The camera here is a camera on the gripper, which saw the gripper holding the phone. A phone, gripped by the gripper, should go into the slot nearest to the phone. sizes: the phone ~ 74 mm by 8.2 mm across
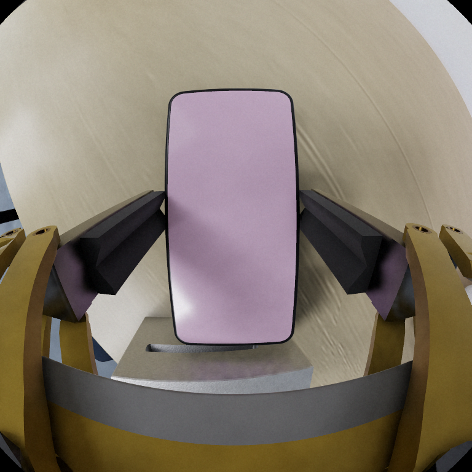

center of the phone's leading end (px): (234, 343)
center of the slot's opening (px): (201, 348)
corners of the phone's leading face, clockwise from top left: (183, 339), (285, 338), (287, 344), (181, 345)
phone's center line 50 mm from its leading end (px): (232, 267)
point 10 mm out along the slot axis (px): (200, 335)
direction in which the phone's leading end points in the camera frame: [0.01, 1.00, 0.10]
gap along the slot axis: 7.3 mm
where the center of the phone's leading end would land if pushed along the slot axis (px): (234, 353)
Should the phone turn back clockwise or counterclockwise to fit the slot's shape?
counterclockwise
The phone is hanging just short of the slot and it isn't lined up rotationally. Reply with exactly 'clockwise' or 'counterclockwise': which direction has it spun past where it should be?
clockwise
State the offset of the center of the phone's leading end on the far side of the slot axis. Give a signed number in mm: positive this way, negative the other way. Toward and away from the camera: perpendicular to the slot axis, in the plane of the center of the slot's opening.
-7.1
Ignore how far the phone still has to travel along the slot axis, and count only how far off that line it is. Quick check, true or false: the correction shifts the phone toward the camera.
False
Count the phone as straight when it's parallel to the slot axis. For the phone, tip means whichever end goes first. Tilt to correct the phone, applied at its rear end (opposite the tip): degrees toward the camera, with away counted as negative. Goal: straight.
-2°
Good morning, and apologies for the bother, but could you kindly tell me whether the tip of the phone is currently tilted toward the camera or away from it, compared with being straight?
Away
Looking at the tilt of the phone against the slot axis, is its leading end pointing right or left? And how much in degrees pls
right, 1°
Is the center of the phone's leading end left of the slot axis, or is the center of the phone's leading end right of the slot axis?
right
